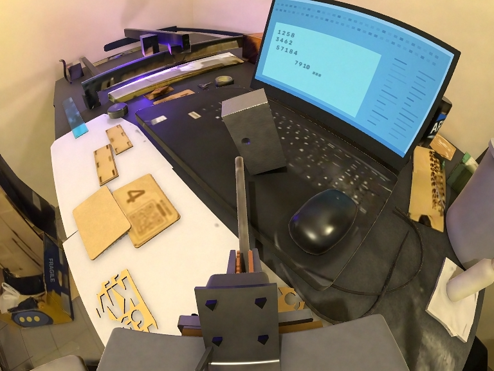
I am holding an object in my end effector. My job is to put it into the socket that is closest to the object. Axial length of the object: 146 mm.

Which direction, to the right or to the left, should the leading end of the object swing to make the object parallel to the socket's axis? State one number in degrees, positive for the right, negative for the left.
-1
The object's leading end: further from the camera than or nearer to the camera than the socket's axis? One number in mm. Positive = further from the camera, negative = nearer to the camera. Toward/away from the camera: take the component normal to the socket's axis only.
-2.7
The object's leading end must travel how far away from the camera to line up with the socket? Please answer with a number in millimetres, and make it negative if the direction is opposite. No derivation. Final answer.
2.7
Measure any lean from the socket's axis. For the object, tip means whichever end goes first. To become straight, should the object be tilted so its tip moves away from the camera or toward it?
It should be tilted so its tip moves away from the camera.
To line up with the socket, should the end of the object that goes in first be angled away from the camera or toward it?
away
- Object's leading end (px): [239, 158]
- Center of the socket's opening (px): [245, 141]
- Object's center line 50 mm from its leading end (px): [241, 201]
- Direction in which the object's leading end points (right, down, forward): [-0.06, -0.83, 0.55]
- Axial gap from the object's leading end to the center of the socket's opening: 31.0 mm
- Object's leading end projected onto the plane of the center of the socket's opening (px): [237, 140]
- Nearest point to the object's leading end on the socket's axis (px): [247, 160]
